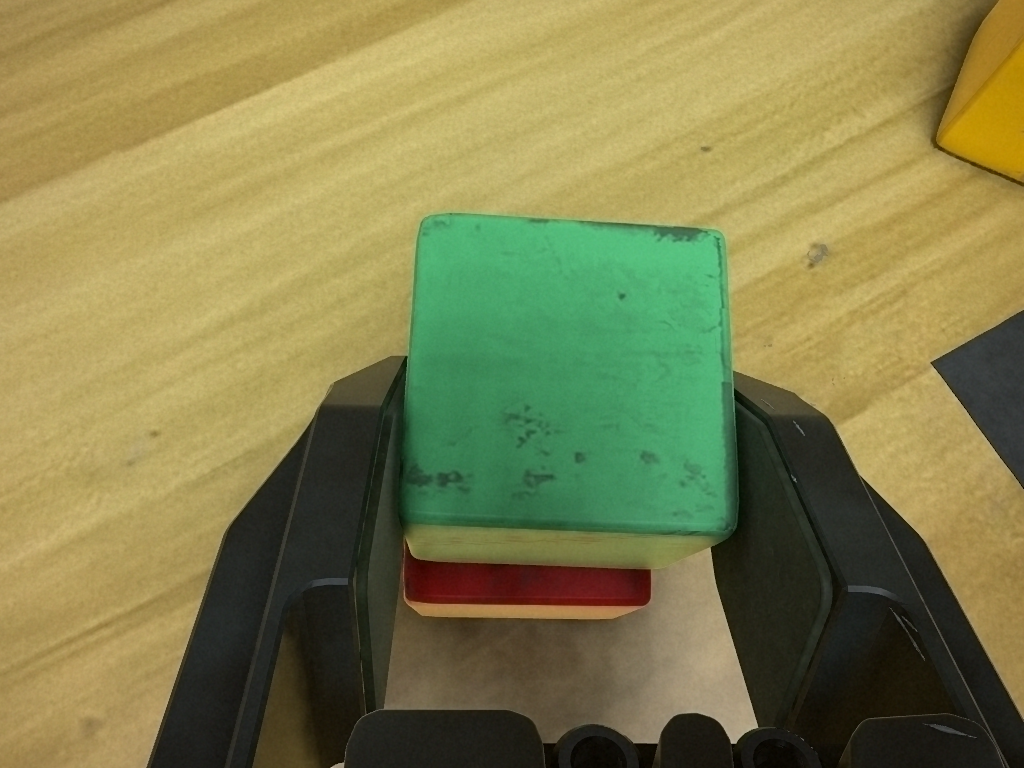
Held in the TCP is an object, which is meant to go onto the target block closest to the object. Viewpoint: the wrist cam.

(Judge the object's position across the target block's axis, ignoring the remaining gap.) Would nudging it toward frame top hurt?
Yes
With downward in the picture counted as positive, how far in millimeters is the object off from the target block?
-5.8 mm
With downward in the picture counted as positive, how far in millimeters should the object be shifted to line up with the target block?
+5.8 mm
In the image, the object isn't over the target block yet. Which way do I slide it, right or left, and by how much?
Left, 1.9 mm
